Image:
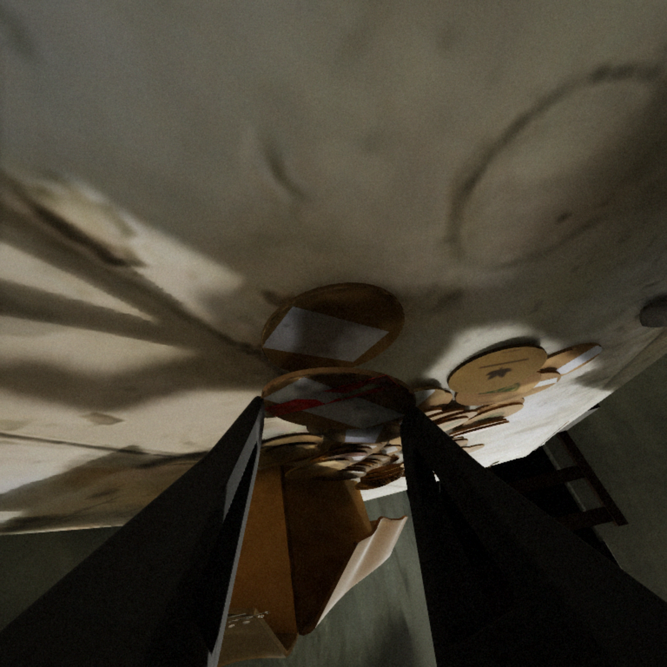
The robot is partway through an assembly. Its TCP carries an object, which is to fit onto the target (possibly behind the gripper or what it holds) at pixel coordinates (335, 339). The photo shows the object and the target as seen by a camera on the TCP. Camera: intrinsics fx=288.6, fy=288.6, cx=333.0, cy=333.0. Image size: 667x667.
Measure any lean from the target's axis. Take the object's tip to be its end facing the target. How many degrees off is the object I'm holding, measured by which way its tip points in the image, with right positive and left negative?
13°
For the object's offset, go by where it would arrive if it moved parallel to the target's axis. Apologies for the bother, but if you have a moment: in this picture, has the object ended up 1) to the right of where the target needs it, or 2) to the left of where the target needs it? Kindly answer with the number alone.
2
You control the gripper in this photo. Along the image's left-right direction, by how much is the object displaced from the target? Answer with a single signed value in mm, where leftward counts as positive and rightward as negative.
+5 mm
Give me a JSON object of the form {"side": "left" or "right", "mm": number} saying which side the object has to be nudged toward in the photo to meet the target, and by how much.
{"side": "right", "mm": 5}
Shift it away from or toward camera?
Toward
